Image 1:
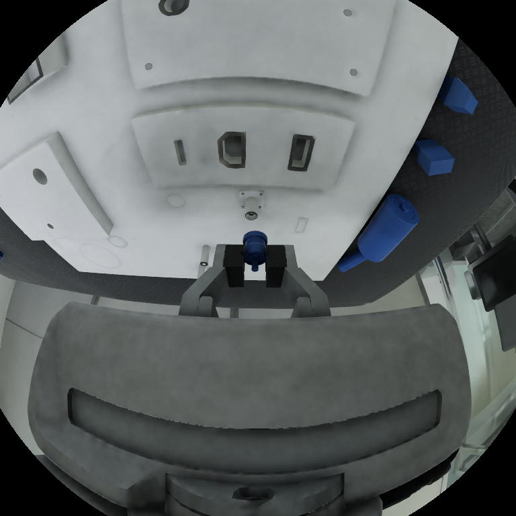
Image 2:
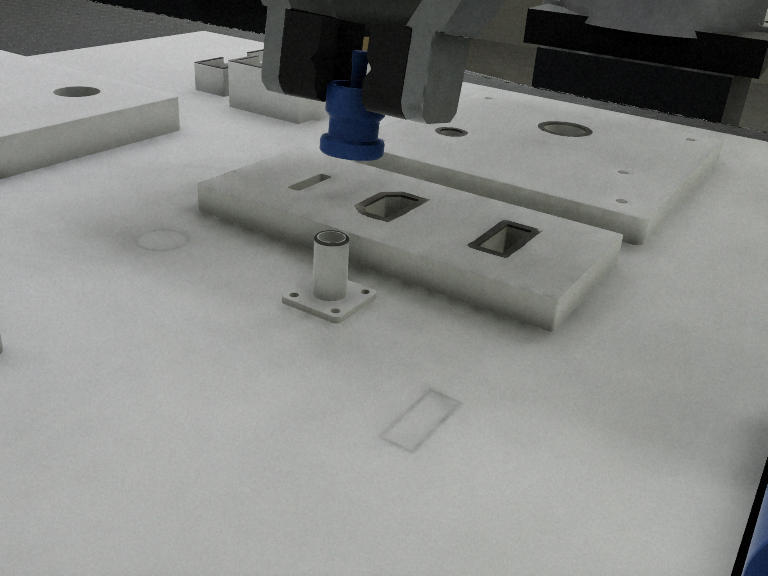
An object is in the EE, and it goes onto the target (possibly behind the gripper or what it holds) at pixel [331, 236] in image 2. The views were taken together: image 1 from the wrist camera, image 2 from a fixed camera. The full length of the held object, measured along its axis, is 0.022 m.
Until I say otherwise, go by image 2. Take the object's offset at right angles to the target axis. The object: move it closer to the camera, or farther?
Closer
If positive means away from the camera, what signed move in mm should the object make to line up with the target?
-1 mm
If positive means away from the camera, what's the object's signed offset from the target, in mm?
+1 mm
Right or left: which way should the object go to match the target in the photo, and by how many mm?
Left, 4 mm
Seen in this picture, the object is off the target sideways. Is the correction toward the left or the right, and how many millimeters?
Toward the left, 4 mm
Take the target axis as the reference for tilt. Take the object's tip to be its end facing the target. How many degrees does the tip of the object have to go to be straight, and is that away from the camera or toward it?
5.3°, away from the camera
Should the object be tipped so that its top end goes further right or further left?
left
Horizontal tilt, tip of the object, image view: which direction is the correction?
Right
